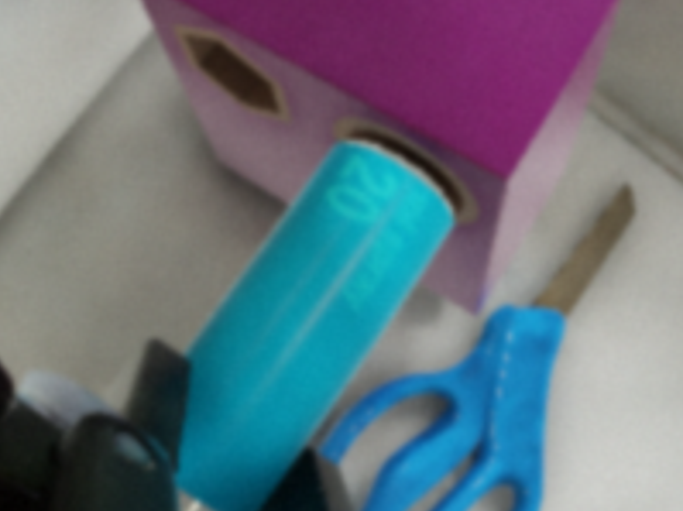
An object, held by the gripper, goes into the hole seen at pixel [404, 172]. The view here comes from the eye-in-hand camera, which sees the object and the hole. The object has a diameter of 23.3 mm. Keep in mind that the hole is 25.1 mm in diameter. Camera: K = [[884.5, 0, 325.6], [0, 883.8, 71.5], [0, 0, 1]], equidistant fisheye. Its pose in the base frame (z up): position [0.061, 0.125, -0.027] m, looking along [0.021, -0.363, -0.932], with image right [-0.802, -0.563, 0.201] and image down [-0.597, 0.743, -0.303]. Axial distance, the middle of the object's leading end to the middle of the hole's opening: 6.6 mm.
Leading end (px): (398, 177)
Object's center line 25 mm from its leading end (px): (312, 303)
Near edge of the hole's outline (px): (418, 153)
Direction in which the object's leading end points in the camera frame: [0.56, -0.75, 0.35]
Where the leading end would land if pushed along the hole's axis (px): (420, 146)
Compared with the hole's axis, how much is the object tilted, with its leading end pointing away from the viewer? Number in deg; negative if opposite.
-1
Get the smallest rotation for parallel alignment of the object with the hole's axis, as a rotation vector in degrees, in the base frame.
[1, 0, 0]
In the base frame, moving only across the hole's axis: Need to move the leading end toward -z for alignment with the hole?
Yes
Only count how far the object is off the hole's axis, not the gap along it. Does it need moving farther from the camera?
Yes.
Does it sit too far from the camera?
No.
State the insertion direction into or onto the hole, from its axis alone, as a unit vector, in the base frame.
[0.00, -1.00, 0.00]
